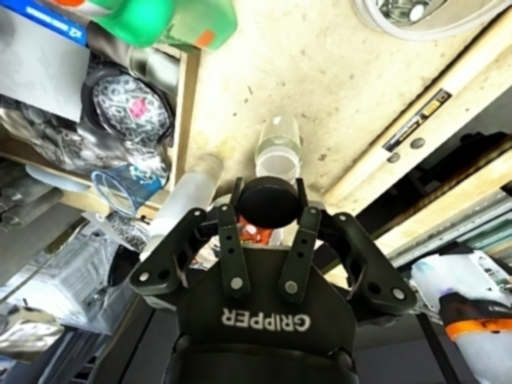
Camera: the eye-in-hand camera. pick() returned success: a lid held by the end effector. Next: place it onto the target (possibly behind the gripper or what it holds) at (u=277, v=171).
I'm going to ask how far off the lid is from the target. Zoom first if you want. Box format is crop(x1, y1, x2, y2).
crop(210, 140, 320, 250)
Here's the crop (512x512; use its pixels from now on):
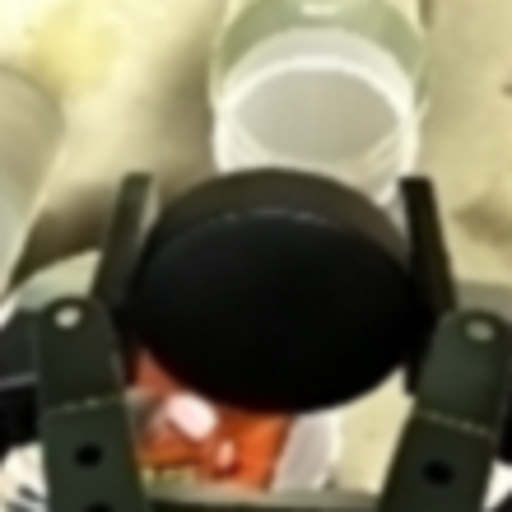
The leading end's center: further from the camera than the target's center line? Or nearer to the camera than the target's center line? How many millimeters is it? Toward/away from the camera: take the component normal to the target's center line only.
further, 10.4 mm
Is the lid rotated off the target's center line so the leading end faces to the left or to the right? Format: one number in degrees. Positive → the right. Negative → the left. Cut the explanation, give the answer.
-0.6
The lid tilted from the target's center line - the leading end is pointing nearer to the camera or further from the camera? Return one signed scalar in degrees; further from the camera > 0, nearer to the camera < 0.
0.6
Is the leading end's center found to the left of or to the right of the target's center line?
left
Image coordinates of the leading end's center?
[275, 280]
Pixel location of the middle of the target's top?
[313, 147]
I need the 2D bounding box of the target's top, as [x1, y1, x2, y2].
[213, 55, 417, 226]
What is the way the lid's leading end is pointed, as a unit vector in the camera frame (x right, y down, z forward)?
[0.11, -0.63, 0.77]
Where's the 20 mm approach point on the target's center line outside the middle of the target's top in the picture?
[309, 208]
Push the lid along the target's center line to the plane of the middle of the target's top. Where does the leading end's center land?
[285, 187]
